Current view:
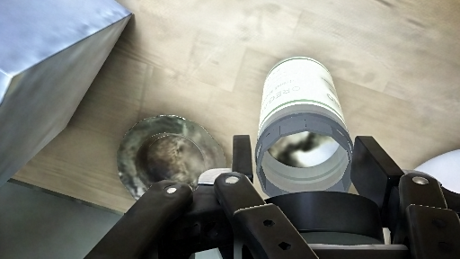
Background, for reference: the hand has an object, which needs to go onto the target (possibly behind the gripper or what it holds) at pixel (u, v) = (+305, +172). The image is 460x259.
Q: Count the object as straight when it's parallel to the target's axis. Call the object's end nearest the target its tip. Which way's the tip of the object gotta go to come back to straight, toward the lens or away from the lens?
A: Away
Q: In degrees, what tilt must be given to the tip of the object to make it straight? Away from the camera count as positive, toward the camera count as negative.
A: +32°
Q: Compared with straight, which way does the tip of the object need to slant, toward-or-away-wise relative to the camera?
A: Away from the camera
